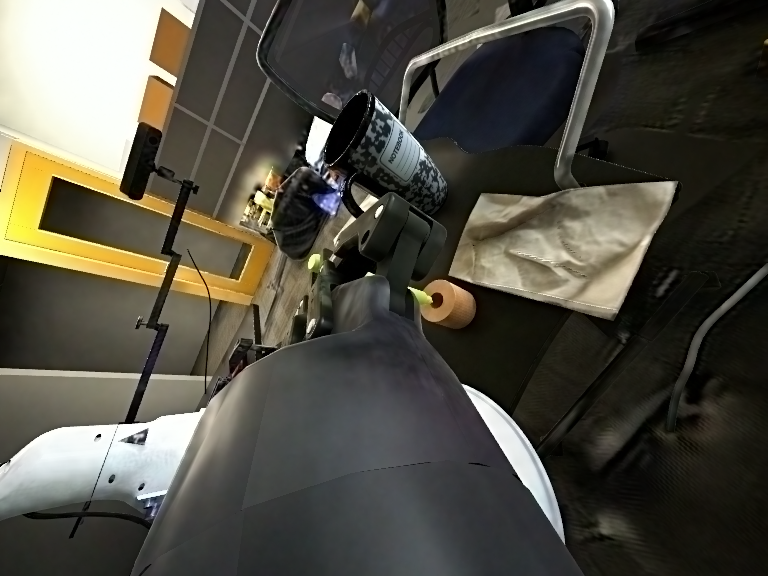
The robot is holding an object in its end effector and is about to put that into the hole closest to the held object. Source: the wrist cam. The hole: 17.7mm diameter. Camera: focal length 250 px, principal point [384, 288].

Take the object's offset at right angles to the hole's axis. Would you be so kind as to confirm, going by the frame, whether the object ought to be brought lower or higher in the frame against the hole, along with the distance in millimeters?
Higher, 3.0 mm
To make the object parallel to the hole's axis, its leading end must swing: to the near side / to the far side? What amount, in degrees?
near side, 1°
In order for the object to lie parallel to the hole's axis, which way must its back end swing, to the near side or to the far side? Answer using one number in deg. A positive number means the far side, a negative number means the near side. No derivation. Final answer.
1
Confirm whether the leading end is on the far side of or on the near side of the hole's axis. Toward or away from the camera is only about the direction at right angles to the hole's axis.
far side
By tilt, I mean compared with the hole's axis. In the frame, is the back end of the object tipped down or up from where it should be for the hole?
down
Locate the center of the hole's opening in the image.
[436, 300]
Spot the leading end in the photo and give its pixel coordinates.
[432, 302]
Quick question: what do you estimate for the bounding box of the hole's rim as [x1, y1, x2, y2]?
[429, 292, 443, 308]
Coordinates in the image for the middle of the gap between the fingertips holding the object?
[329, 266]
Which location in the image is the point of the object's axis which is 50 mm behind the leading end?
[400, 291]
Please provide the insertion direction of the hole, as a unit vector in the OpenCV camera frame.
[0.73, 0.27, 0.63]
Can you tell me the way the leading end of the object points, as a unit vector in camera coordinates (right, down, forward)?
[0.73, 0.24, 0.65]
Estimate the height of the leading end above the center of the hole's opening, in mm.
1.6 mm
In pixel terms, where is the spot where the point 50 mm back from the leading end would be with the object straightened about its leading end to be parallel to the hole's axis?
[400, 289]
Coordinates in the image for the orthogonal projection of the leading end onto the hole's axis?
[435, 300]
